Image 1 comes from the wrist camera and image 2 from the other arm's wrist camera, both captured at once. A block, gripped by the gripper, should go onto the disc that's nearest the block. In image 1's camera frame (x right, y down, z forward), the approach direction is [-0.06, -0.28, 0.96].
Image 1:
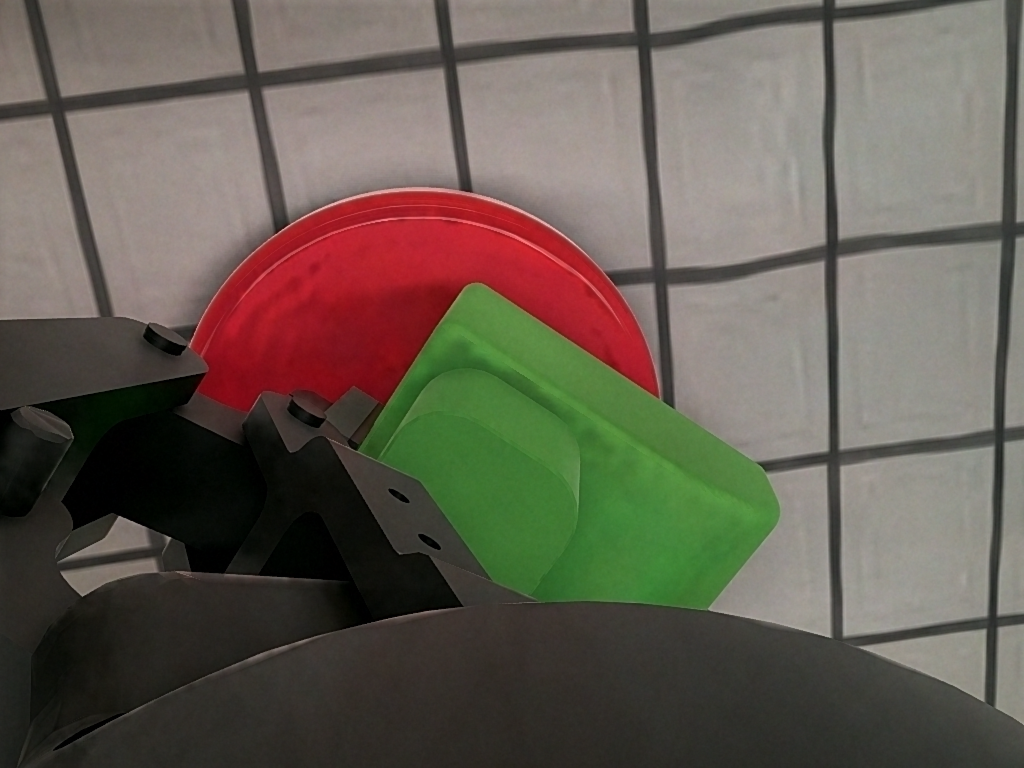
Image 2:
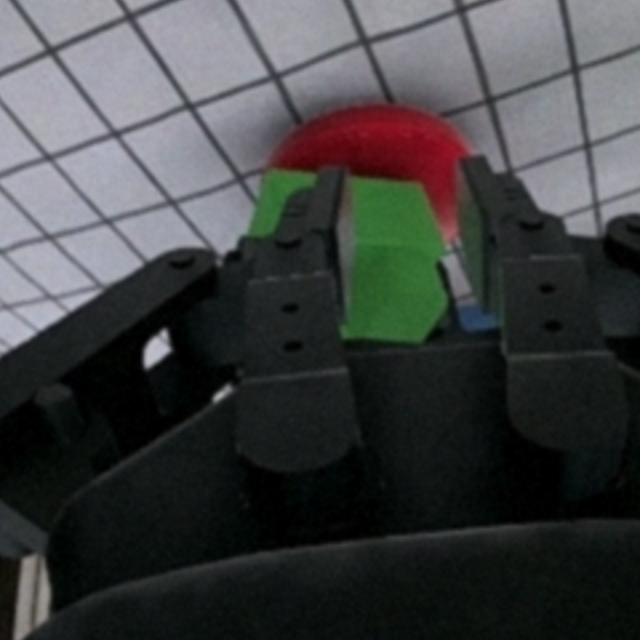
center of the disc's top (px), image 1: [422, 442]
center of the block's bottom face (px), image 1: [525, 511]
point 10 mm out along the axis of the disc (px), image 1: [421, 460]
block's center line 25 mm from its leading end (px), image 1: [514, 573]
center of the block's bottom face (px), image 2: [325, 231]
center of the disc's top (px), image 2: [372, 210]
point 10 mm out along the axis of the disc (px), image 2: [374, 228]
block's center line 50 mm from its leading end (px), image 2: [349, 331]
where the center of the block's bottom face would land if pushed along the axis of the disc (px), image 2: [323, 206]
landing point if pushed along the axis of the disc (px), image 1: [519, 483]

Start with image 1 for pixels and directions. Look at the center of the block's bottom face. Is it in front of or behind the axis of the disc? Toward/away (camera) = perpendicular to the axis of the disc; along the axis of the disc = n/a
behind

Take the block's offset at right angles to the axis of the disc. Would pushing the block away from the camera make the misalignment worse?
Yes

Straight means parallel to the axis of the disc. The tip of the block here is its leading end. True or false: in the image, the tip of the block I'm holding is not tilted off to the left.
True

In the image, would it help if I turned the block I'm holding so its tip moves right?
No
